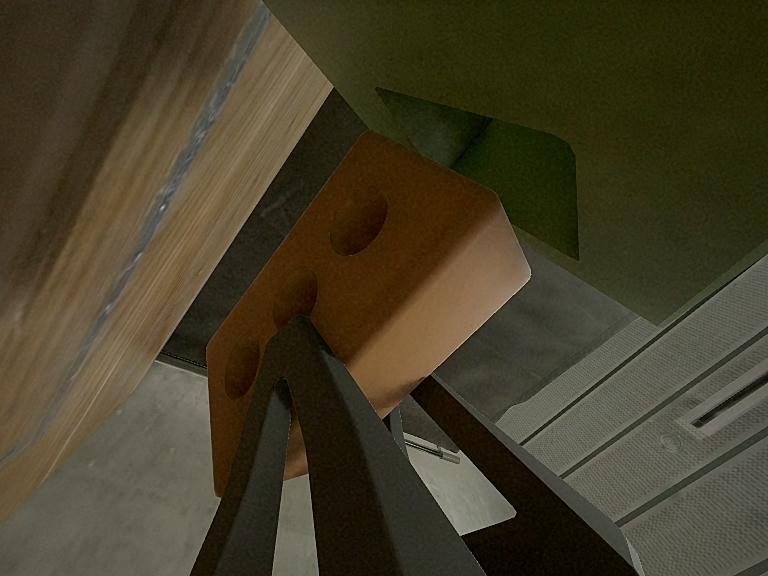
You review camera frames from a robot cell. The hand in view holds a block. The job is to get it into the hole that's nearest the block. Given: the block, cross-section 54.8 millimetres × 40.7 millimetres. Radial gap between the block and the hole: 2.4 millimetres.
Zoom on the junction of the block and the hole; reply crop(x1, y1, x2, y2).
crop(280, 20, 690, 430)
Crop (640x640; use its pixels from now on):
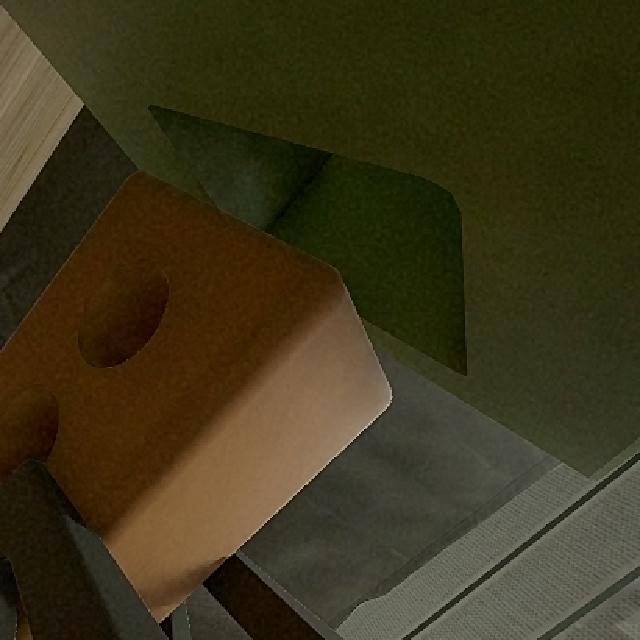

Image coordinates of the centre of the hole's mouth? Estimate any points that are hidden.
x=301, y=237

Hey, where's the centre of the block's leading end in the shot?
x=265, y=274

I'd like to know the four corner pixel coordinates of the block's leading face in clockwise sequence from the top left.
x=137, y=162, x=348, y=265, x=399, y=391, x=231, y=278

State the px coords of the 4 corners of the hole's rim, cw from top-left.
x=142, y=101, x=460, y=187, x=467, y=378, x=250, y=254

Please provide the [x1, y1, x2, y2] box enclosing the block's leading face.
[137, 162, 399, 391]

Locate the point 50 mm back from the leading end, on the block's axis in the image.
x=102, y=460

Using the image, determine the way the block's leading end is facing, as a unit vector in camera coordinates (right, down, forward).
[0.65, -0.73, -0.22]

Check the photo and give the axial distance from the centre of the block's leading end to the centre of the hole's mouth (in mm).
7.7 mm

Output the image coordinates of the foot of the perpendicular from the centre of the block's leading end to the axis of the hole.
x=271, y=273

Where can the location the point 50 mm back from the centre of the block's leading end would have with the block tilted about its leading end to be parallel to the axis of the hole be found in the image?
x=105, y=462

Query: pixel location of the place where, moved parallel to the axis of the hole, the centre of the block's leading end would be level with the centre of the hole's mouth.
x=294, y=240

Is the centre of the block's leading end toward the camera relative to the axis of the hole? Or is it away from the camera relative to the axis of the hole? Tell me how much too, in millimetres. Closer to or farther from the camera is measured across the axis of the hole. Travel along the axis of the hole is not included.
Away, 3.8 mm

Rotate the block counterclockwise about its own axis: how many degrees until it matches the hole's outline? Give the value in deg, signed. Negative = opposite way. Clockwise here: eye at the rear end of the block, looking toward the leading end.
-1

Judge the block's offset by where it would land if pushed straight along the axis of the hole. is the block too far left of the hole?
yes

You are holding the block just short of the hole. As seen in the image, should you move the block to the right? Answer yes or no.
Yes
